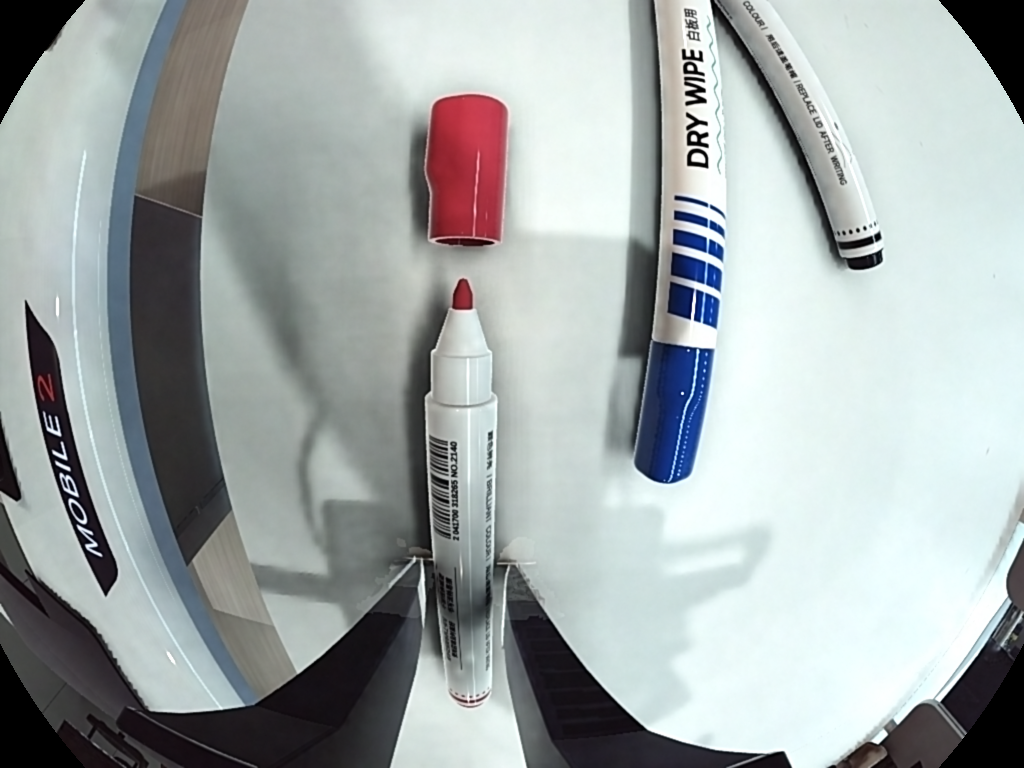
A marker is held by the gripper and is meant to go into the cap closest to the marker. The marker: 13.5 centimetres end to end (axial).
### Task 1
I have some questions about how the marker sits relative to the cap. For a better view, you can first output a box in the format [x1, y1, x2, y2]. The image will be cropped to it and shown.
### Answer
[350, 160, 610, 420]
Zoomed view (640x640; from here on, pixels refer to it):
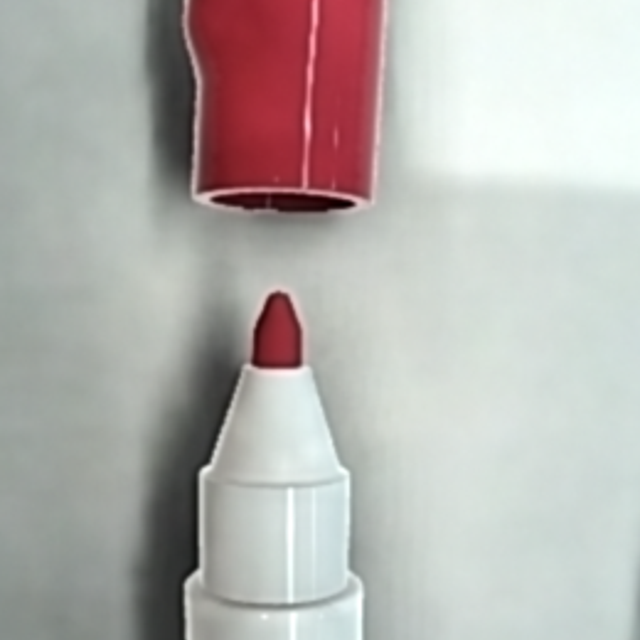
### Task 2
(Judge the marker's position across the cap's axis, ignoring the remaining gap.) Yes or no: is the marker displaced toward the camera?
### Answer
Yes
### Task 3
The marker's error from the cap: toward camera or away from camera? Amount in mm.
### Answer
Toward camera, 4.7 mm.
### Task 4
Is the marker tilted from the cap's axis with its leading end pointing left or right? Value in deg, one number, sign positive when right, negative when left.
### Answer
-1
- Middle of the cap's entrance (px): (283, 201)
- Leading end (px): (279, 290)
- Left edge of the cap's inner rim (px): (208, 199)
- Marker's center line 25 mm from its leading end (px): (273, 597)
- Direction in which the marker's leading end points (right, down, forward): [0.04, -0.96, -0.27]
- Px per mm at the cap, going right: 12.1
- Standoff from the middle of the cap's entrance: 0.0077 m
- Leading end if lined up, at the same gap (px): (278, 293)
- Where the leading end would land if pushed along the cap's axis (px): (283, 194)
